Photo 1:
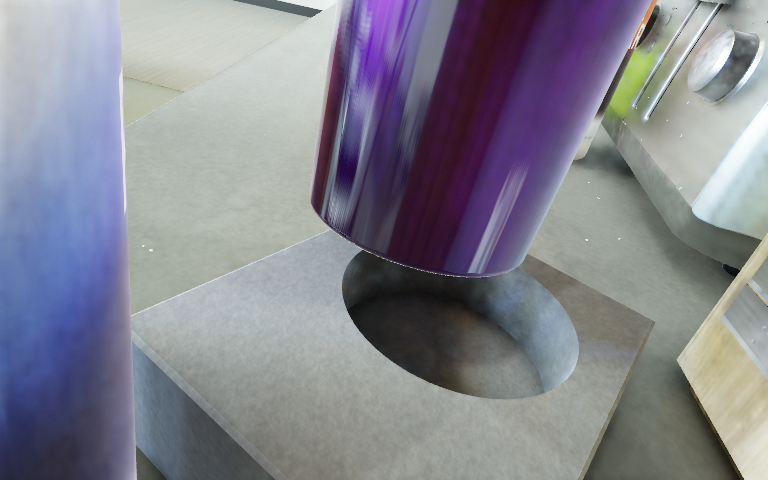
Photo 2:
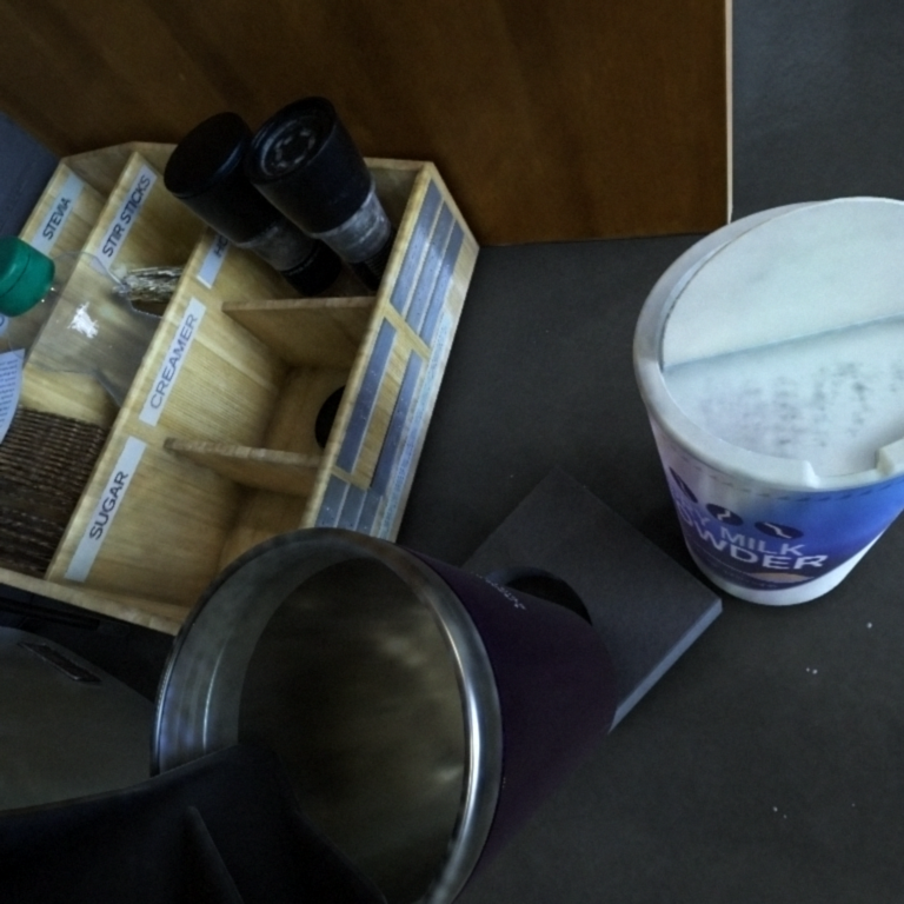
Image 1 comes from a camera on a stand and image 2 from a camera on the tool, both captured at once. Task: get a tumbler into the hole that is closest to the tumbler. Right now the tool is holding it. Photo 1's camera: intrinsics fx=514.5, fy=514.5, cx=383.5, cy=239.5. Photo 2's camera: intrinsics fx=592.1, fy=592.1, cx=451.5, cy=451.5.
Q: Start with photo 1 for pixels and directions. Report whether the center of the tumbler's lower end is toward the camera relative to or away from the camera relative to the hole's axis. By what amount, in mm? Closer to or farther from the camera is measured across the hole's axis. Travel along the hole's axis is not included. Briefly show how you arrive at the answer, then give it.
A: Photo 1: leading end at (416, 220), hole at (460, 302)
Photo 2: leading end at (539, 682), hole at (518, 641)
Let g be the gap along the axis, d the offset away from photo 1's camera, and s the offset to the right in photo 1
s ≈ -20.2 mm
In photo 1 it looks 18.3 mm out along the axis: 0.82 g + 0.57 d + 0.05 s = 18.3
In photo 2 it looks 13.3 mm across the axis (down is positive): 0.99 d - 0.11 s = 13.3
Solving: g = 15.8 mm, d = 11.2 mm
Answer: 11.2 mm away
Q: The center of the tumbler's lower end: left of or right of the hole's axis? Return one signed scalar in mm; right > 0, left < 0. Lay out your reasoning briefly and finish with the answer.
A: Leading end at (416, 220), hole at (460, 302)
Gap along the axis ≈ 15.7 mm
Pushed straight in, it lands at (404, 262)
Its miss has a component of 66.0 px left
Scale that way ≈ 3.27 px/mm
Offset = 66.0 / 3.27 = 20.2 mm
Answer: -20.2
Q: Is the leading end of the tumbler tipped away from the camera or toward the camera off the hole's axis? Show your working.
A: Leading end at (416, 220)
50 mm back along its center line: (469, 51)
If it were straight, that would be at (466, 53)
The difference has a component of 4.1 px away from the camera
At about 0.73 px/mm, that's 4.1 / 0.73 = 5.6 mm
Its tail end leans asin(5.6 / 50) = 6° that way, so its leading end points toward the camera
Answer: toward
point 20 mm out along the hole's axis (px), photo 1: (481, 247)
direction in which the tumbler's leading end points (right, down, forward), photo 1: [-0.25, 0.87, 0.41]
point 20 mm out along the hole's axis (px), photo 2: (505, 636)
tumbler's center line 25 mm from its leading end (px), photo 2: (519, 686)
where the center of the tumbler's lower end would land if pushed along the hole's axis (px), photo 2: (548, 683)
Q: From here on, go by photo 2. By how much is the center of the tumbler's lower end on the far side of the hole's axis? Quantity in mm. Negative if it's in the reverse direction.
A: -17.7
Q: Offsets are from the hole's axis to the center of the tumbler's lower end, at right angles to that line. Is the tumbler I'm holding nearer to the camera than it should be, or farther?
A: It's nearer than it should be.
